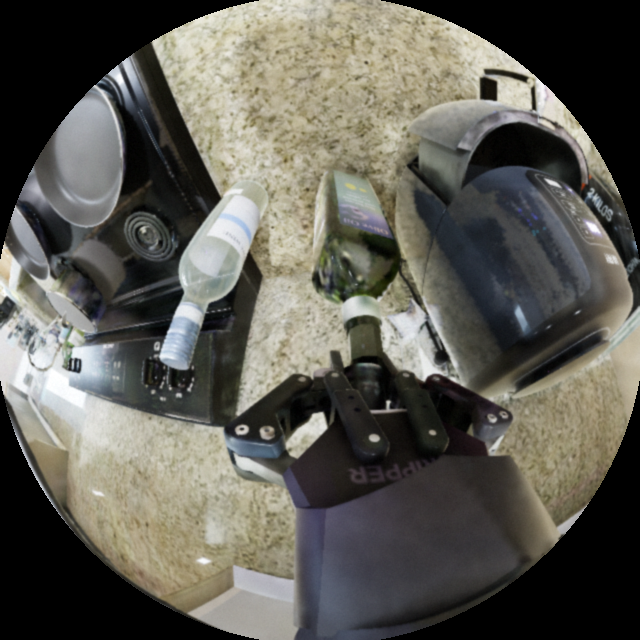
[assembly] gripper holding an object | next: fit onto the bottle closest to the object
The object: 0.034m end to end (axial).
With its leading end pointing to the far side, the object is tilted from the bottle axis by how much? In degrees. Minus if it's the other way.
3

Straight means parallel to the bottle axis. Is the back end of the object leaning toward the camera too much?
Yes

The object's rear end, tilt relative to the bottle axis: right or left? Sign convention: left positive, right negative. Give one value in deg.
-1

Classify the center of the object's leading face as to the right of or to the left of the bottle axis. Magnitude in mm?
left, 5 mm

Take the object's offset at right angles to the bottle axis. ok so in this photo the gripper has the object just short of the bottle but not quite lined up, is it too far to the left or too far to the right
too far to the left
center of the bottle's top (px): (366,362)
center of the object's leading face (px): (361,372)
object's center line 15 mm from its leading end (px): (362,392)
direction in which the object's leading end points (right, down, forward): [0.01, -0.79, 0.61]
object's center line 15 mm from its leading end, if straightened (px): (362,392)
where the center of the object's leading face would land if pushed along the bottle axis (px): (360,363)
